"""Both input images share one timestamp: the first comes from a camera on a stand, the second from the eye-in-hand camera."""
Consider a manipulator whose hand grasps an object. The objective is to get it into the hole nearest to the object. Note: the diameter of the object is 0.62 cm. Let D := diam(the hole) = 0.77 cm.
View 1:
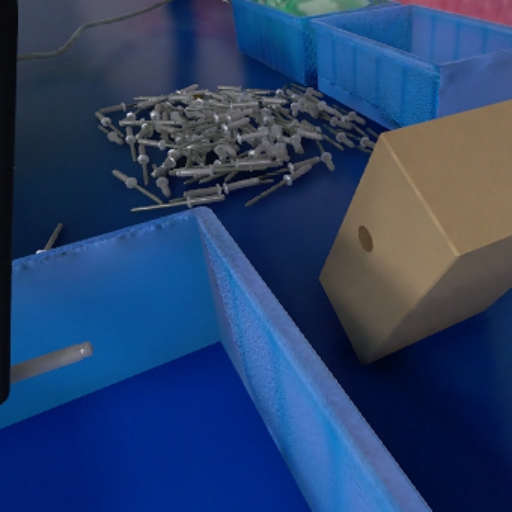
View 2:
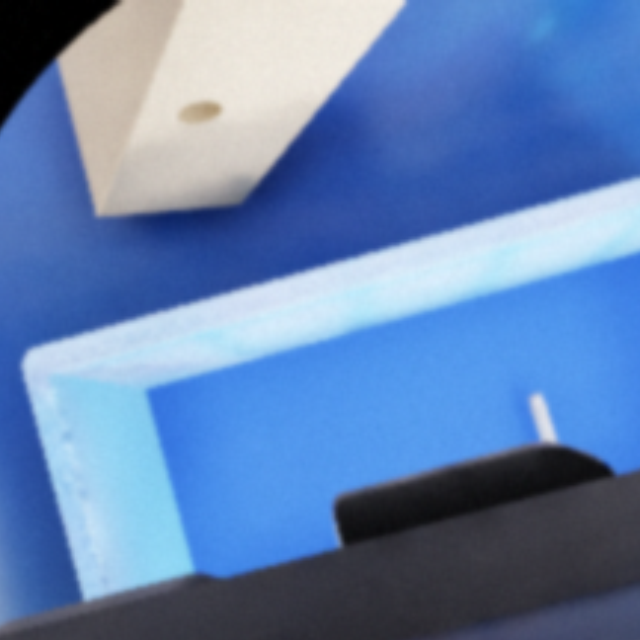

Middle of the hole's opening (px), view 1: [365, 238]
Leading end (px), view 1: [93, 347]
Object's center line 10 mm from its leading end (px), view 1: [40, 365]
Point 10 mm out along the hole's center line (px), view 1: [332, 250]
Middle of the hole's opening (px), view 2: [199, 112]
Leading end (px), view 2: [339, 506]
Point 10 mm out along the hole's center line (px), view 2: [214, 170]
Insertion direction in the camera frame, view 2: [-0.25, -0.97, 0.01]
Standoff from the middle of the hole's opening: 69.3 mm
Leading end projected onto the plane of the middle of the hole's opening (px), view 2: [235, 97]
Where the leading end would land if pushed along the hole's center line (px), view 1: [378, 245]
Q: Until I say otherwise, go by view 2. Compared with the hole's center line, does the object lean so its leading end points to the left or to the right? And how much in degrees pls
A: 0°
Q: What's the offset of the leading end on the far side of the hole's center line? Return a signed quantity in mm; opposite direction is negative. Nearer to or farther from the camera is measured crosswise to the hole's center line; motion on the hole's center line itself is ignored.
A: -2.6
